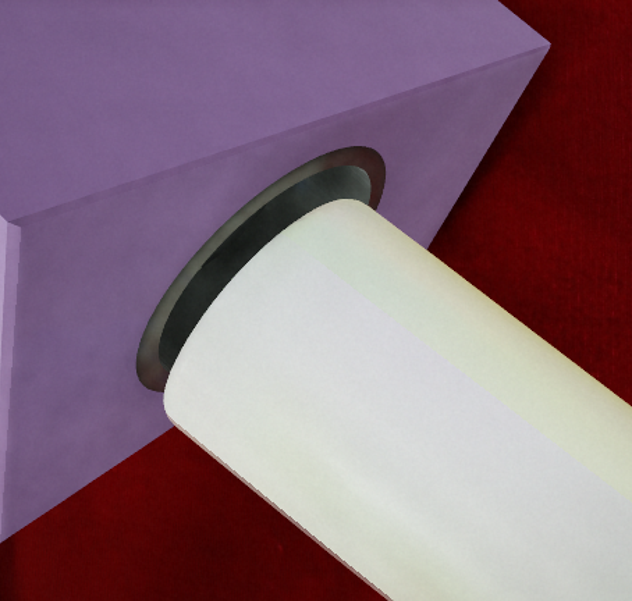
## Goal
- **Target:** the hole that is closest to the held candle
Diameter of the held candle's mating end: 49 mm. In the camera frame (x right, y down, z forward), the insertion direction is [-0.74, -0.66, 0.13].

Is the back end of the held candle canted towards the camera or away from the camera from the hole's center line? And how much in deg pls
away, 0.6 degrees

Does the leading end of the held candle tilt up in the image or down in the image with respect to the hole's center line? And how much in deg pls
down, 4.5 degrees

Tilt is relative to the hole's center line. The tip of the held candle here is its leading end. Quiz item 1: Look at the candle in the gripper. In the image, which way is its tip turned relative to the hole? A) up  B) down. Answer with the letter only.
B

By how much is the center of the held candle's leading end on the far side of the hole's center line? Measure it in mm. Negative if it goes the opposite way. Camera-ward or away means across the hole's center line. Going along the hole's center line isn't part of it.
-8.2

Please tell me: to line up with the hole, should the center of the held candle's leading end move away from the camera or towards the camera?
away
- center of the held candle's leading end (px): [270, 307]
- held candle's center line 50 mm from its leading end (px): [498, 488]
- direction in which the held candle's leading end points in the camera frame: [-0.79, -0.60, 0.10]
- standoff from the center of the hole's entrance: 6.9 mm
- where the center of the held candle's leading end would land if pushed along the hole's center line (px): [242, 281]
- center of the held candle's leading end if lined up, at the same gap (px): [301, 297]
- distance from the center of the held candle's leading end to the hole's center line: 9.6 mm
